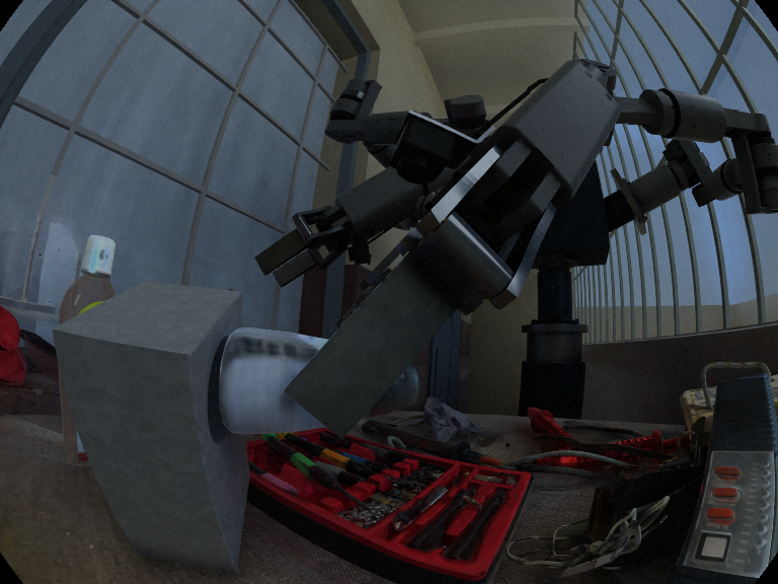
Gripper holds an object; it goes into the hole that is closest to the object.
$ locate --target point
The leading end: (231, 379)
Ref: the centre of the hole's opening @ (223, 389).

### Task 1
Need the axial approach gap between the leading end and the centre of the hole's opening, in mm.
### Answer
2.9 mm

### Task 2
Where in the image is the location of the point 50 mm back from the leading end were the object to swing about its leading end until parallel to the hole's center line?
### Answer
(359, 389)

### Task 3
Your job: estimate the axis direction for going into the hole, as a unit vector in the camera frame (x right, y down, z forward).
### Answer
[-0.96, -0.10, -0.25]

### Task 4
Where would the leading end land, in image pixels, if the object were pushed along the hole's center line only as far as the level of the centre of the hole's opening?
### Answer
(223, 378)

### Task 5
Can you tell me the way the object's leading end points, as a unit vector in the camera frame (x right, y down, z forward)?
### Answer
[-0.96, -0.08, -0.25]

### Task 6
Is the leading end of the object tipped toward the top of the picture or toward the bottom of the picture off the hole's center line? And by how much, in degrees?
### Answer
Down, 1°

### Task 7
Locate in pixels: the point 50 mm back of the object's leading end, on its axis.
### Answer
(359, 387)

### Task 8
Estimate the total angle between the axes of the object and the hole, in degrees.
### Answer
1°
